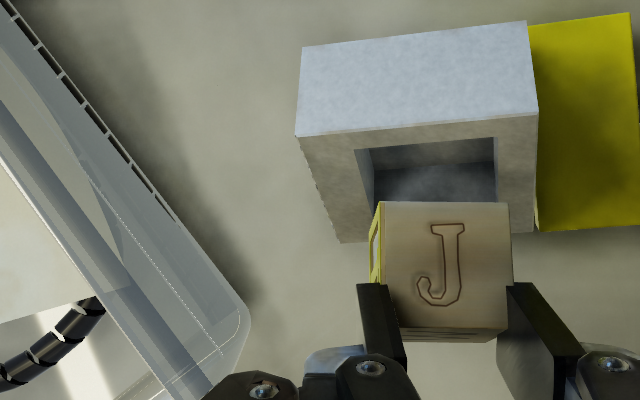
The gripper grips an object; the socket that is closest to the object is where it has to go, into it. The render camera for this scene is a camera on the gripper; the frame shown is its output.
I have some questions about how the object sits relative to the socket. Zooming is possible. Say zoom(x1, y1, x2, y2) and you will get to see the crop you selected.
zoom(240, 80, 540, 380)
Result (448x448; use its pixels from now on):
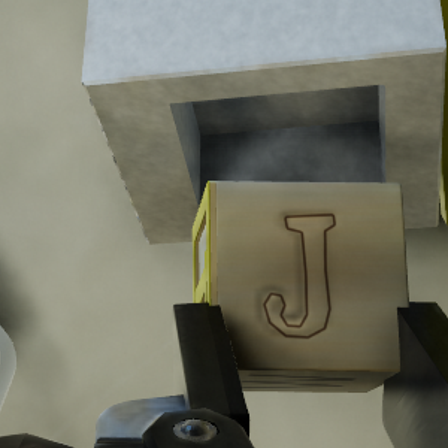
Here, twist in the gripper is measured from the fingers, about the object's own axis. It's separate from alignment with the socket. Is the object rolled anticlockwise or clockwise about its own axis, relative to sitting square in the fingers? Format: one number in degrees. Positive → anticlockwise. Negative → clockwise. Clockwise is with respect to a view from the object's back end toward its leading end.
+0.9
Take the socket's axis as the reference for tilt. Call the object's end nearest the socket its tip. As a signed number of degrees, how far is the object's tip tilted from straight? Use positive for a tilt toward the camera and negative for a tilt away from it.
+15.1°
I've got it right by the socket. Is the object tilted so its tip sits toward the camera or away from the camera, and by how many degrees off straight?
Tip toward the camera, 15.1°
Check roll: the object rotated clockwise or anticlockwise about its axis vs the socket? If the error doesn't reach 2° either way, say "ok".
Clockwise
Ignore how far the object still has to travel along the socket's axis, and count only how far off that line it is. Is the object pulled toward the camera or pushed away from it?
pulled
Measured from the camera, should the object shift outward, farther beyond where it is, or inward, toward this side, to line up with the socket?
Outward
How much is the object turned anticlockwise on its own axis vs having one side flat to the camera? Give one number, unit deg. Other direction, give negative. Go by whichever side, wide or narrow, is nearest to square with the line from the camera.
-9.3
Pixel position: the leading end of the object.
(289, 206)
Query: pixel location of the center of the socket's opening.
(283, 152)
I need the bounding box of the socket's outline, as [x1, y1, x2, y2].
[166, 84, 388, 209]
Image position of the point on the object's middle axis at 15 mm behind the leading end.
(292, 295)
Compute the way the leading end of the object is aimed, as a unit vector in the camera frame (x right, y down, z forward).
[0.01, -0.95, 0.30]
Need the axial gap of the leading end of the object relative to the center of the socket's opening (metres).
0.0129
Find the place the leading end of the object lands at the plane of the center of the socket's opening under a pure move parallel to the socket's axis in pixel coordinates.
(287, 142)
